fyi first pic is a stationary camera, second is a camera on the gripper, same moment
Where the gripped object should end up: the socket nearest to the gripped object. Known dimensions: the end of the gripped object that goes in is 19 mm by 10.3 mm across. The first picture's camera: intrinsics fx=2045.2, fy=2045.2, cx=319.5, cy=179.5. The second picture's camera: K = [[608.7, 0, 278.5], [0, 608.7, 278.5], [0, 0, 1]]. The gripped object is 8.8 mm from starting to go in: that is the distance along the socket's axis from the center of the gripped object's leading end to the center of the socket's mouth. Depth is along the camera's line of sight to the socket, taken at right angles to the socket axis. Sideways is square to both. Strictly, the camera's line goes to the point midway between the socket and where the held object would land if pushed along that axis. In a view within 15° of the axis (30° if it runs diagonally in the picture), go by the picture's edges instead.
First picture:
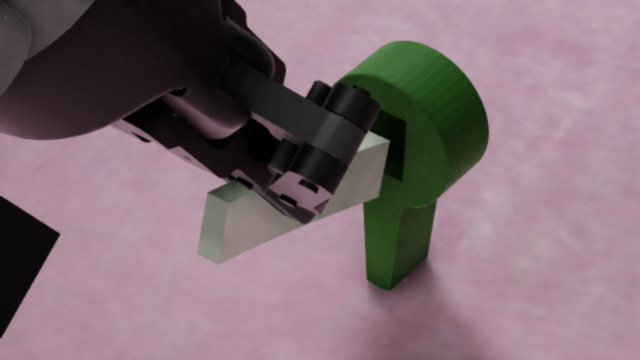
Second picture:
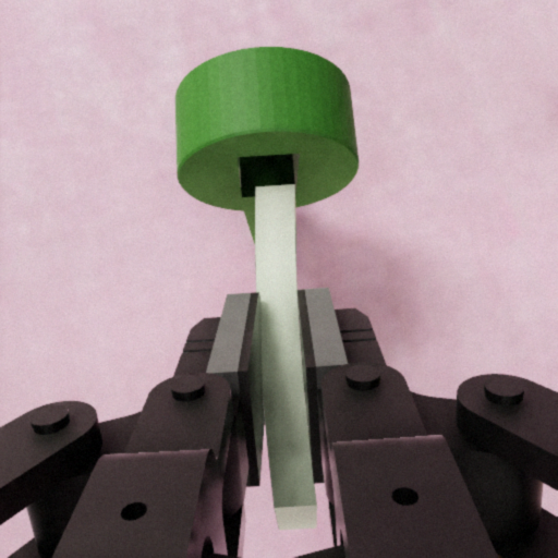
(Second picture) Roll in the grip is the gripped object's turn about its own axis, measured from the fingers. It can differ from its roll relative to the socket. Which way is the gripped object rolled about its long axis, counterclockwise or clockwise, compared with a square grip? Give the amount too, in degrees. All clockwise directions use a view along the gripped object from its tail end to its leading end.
1 degree clockwise
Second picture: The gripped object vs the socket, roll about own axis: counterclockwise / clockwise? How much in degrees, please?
2 degrees counterclockwise
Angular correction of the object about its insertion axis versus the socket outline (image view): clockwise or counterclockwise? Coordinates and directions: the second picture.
clockwise
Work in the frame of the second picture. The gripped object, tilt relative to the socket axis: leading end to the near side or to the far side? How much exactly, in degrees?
18 degrees to the far side
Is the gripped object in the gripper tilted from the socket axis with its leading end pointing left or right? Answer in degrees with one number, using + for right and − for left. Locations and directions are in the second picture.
1
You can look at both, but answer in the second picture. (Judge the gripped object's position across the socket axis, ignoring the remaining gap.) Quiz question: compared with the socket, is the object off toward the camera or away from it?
Away from it
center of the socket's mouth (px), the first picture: x=384, y=142
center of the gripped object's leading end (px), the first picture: x=371, y=163
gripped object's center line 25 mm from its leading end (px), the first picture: x=322, y=183
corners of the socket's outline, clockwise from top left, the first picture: x=365, y=102, x=406, y=121, x=402, y=182, x=363, y=162
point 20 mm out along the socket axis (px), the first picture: x=344, y=175
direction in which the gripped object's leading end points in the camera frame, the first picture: [0.59, -0.24, 0.77]
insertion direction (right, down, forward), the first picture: [0.61, -0.50, 0.62]
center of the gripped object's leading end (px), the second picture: x=276, y=210
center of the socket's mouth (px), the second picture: x=268, y=177
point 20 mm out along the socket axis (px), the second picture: x=273, y=249
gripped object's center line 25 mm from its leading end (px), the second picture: x=282, y=291
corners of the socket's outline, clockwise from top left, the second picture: x=237, y=157, x=299, y=153, x=295, y=194, x=241, y=197
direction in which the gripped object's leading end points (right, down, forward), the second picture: [-0.05, -0.83, 0.55]
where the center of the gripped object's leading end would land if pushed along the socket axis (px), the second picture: x=274, y=179
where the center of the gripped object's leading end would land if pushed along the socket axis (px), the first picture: x=388, y=148
